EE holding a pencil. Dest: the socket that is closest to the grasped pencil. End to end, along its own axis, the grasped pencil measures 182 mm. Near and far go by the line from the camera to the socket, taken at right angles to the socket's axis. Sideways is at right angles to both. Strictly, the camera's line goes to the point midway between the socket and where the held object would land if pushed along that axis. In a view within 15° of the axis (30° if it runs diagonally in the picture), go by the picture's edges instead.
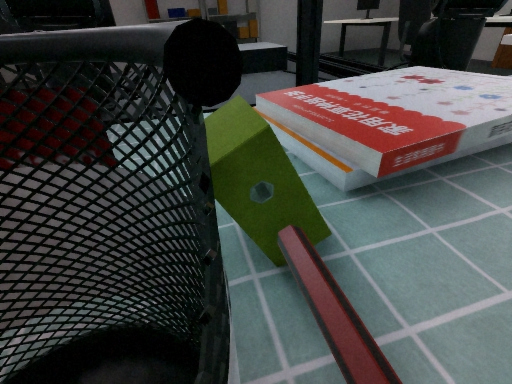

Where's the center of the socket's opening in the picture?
[262, 192]
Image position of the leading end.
[289, 235]
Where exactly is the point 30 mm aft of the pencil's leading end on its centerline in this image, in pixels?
[347, 337]
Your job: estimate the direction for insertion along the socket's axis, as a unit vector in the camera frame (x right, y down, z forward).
[-0.27, -0.51, 0.81]
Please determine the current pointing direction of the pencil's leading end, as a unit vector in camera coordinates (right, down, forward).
[-0.27, -0.51, 0.82]
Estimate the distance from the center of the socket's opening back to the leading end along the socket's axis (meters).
0.0263 m
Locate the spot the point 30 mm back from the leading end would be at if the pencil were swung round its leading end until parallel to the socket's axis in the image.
[348, 337]
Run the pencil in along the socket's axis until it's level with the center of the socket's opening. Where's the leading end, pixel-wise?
[262, 188]
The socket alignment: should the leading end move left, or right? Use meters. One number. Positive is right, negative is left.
-0.0007
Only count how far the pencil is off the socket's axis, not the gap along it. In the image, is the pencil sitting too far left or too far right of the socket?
Right
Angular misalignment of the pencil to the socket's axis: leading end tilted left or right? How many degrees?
0°
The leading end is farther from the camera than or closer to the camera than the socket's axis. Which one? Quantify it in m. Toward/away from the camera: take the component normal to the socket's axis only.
closer, 0.0014 m
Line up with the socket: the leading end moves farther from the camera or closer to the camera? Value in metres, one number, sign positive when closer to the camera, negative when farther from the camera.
-0.0014
